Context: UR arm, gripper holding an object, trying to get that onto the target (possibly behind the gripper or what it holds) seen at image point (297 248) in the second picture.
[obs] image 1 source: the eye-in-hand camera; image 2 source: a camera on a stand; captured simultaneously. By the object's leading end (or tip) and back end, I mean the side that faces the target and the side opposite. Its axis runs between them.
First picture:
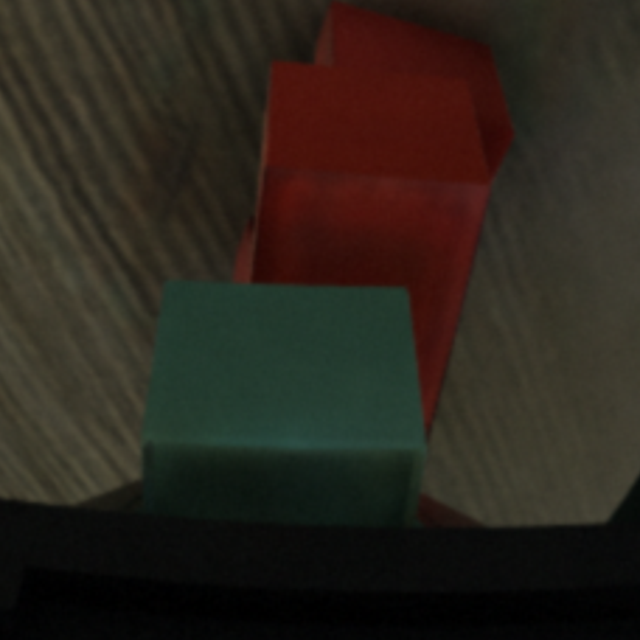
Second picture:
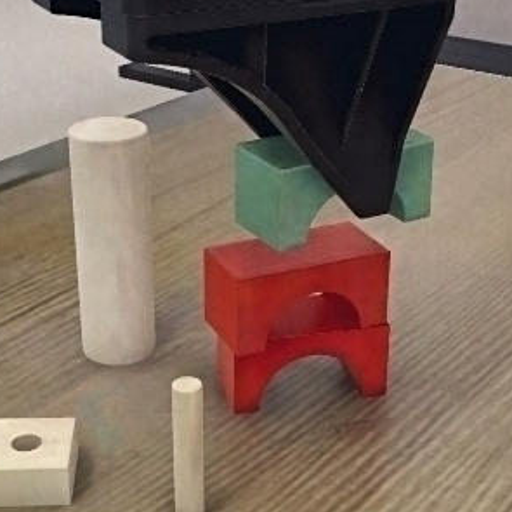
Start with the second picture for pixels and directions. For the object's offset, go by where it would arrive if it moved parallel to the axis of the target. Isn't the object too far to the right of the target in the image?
Yes
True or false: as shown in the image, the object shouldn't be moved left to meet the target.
False
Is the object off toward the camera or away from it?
toward
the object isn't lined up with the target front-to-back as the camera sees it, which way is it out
forward, toward the camera
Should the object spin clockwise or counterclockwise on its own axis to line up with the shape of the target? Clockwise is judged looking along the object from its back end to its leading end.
Clockwise
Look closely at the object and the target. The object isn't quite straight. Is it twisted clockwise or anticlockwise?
anticlockwise
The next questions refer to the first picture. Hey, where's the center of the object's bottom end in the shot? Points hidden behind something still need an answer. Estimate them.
(278, 449)
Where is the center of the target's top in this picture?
(348, 348)
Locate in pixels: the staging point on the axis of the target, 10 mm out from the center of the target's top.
(350, 397)
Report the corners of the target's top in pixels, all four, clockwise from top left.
(262, 165), (495, 185), (417, 489), (224, 475)
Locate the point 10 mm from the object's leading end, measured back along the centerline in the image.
(277, 502)
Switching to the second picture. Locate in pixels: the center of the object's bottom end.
(333, 220)
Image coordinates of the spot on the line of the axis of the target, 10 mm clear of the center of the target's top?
(298, 222)
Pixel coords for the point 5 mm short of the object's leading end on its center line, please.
(333, 206)
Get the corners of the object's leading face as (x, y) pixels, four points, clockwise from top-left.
(234, 222), (380, 190), (431, 217), (279, 254)
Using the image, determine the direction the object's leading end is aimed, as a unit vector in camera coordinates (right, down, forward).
[0.01, 0.90, 0.43]
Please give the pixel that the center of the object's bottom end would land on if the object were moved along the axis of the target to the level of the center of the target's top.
(331, 254)
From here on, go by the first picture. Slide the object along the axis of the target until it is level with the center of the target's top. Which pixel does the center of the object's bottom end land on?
(280, 386)
